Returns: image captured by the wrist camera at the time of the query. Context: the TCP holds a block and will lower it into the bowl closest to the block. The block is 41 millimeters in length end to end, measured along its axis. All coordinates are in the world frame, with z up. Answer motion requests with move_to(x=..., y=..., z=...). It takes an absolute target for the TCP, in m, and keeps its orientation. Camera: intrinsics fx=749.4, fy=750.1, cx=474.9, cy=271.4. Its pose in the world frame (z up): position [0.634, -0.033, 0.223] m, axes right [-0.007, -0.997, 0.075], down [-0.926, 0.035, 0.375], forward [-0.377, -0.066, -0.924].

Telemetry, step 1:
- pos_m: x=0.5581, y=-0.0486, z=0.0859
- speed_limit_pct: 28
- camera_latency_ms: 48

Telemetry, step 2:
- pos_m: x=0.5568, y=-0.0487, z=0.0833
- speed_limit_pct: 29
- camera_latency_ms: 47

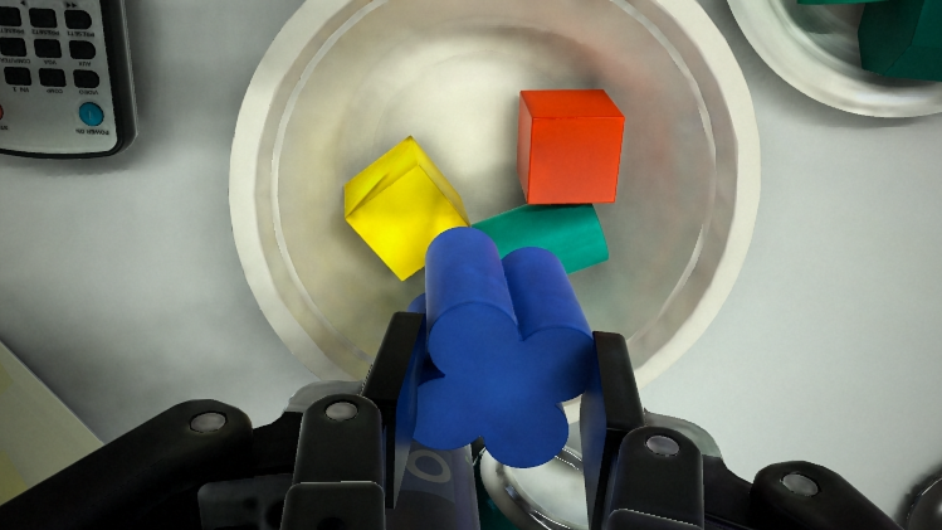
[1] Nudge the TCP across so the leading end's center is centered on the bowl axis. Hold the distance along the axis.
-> move_to(x=0.5693, y=-0.0563, z=0.0833)

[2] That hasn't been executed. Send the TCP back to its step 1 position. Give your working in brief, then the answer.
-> Now at x=0.5568, y=-0.0487, z=0.0833
Move by x=0.0013, y=0.0001, z=0.0026
x: 0.5568 + 0.0013 = 0.5581
y: -0.0487 + 0.0001 = -0.0486
z: 0.0833 + 0.0026 = 0.0859
Final answer: move_to(x=0.5581, y=-0.0486, z=0.0859)

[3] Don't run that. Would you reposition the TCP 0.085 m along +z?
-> move_to(x=0.5568, y=-0.0487, z=0.1683)
